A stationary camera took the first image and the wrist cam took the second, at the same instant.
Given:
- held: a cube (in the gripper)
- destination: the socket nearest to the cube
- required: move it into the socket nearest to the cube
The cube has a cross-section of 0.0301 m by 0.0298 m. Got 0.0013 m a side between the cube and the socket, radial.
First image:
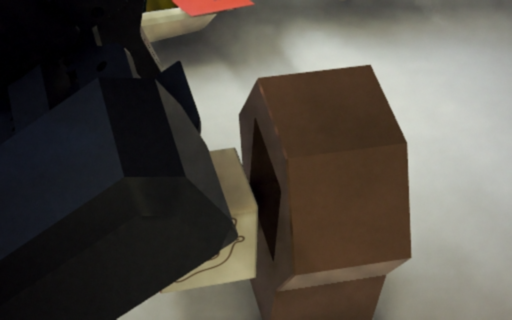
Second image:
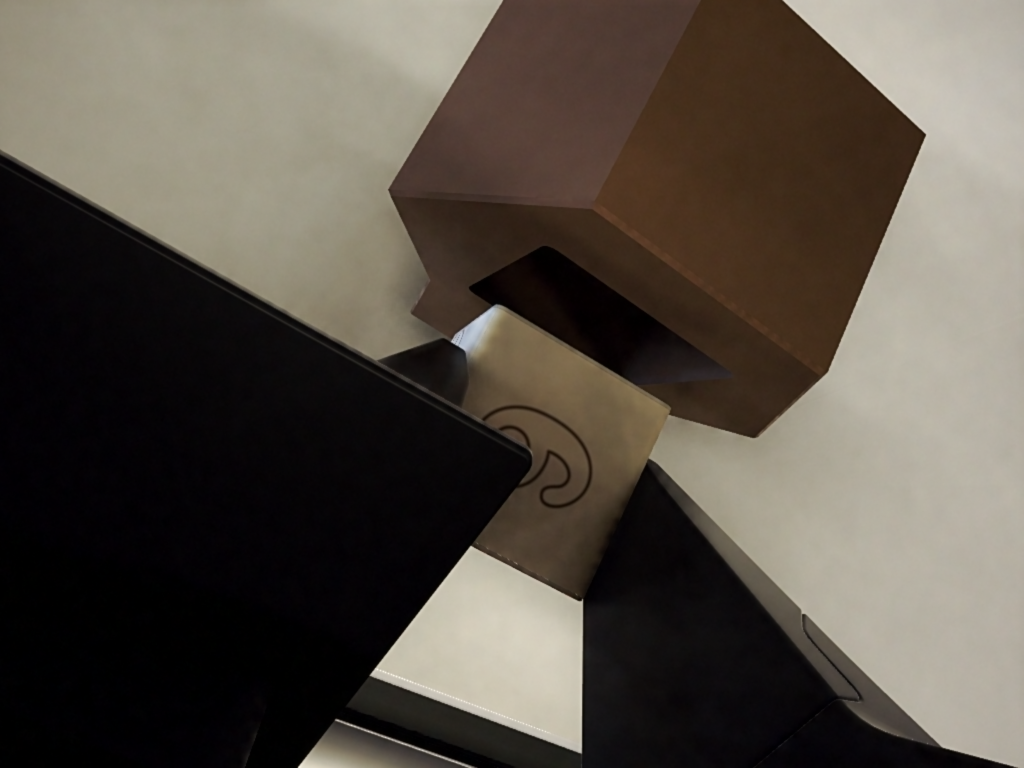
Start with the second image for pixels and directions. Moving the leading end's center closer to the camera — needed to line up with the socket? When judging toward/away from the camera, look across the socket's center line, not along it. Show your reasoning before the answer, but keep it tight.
The second image: leading end at [553, 367], socket at [589, 328]
The first image: leading end at [245, 212], socket at [264, 189]
Let g be the gap along the axis, d the offset away from the second image's camera, and s the offset to the right in the second image
s ≈ -2.1 mm
In the second image it looks 8.0 mm out along the axis: 0.94 g + 0.33 d = 8.0
In the first image it looks 6.2 mm across the axis (down is positive): 0.89 d + 0.45 s = 6.2
Solving: g = 5.7 mm, d = 8.0 mm
Final answer: Yes
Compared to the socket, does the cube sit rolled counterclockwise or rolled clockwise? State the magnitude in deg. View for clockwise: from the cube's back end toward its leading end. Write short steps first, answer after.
Across its leading end, its midline runs from [473, 320] to [630, 412]
Matched to the socket, that would run from [475, 318] to [626, 412]
So it's rolled about 6° counterclockwise
Final answer: Counterclockwise, 6 deg
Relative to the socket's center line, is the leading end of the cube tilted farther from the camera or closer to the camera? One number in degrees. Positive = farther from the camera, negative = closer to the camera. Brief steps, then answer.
If it were straight, the cube would be seen about 75° from end-on
It's seen about 76° from end-on
Its back end leans 76 - 75 = 1° farther from the camera, so its leading end points closer to the camera
Final answer: -1
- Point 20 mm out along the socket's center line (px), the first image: [200, 198]
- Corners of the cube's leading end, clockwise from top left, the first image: [234, 145], [258, 206], [256, 279], [233, 216]
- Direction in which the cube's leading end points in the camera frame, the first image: [0.97, -0.14, 0.21]
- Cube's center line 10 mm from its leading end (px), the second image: [525, 423]
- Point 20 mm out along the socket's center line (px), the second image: [529, 446]
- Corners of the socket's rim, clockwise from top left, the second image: [465, 288], [547, 243], [739, 377], [617, 387]
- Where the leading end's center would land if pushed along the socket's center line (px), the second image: [569, 337]
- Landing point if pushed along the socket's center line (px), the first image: [263, 209]
